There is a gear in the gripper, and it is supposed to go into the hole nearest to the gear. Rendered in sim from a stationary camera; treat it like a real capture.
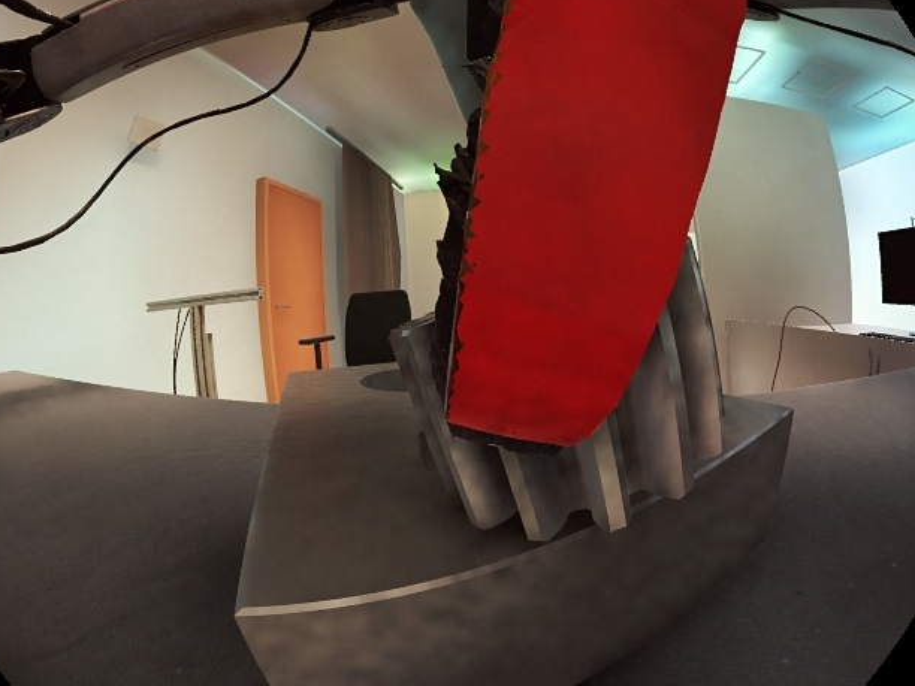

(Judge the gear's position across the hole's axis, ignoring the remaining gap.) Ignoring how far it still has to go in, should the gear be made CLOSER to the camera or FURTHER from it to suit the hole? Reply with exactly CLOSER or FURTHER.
FURTHER

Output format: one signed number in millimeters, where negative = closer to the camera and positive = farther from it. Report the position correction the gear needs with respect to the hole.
19.2

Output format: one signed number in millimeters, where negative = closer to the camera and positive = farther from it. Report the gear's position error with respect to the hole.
-19.2

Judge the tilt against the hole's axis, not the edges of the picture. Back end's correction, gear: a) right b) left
a

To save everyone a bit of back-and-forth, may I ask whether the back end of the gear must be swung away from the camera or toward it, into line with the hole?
Away

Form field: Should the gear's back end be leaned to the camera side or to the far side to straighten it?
The back end should be leaned 6° to the far side.

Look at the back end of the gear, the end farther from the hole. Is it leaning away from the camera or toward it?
Toward it

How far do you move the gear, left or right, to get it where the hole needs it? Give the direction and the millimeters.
9.7 mm left

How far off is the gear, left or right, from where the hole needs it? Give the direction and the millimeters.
9.7 mm right

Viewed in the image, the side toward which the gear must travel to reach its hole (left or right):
Left
